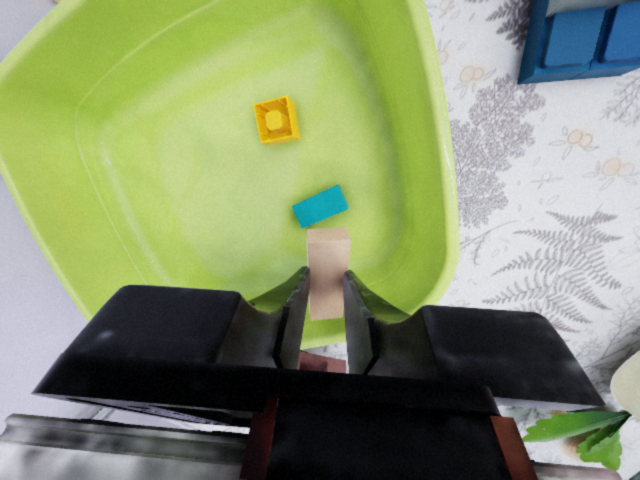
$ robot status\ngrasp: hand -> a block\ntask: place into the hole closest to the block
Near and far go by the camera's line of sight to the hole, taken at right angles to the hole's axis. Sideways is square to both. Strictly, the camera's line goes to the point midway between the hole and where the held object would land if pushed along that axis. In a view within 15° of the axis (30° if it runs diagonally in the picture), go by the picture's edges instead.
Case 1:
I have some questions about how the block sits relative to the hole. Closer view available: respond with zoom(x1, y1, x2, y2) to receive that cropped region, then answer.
zoom(250, 220, 460, 430)
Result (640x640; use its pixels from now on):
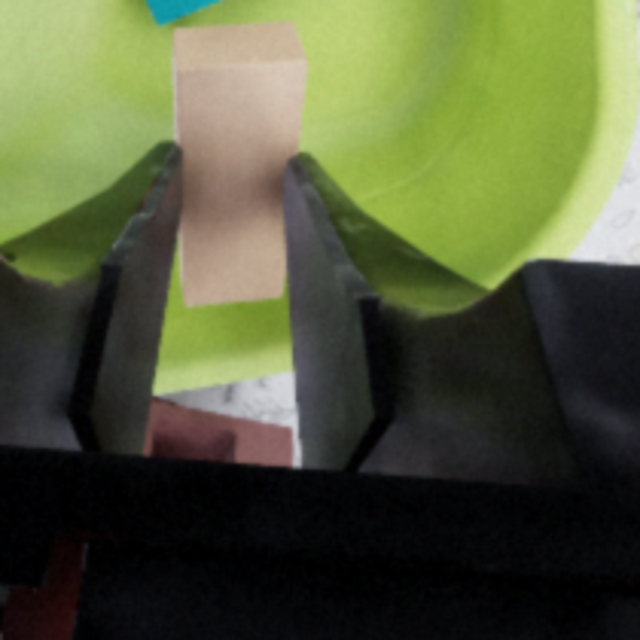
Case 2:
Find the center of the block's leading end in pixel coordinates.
(230, 279)
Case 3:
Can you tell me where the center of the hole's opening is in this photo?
(194, 449)
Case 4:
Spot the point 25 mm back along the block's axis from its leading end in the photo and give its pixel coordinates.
(232, 215)
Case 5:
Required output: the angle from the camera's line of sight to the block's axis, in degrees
36
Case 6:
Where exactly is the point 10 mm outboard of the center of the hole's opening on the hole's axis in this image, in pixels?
(200, 433)
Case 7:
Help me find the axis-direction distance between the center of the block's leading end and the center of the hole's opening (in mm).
80
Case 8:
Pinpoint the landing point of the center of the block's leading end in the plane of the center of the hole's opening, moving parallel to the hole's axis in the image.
(171, 431)
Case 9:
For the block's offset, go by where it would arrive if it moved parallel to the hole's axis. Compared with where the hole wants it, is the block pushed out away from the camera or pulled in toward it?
Pushed out
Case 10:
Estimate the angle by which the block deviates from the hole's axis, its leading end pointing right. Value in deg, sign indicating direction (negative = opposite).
11
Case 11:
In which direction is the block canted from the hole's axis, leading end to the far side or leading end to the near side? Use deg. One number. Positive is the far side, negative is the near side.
6
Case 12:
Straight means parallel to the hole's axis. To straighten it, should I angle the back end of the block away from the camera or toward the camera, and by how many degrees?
Away from the camera, 6 degrees
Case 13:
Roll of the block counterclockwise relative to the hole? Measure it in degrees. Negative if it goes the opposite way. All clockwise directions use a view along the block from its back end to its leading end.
11
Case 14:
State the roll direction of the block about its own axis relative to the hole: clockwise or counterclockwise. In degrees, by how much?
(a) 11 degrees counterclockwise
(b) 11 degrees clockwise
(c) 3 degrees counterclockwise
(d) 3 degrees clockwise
a
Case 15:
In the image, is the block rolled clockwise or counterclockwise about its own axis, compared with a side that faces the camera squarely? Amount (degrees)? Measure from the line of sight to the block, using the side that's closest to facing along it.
9 degrees counterclockwise
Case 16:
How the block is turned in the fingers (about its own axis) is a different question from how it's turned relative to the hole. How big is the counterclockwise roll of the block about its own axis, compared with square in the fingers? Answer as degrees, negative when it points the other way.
10
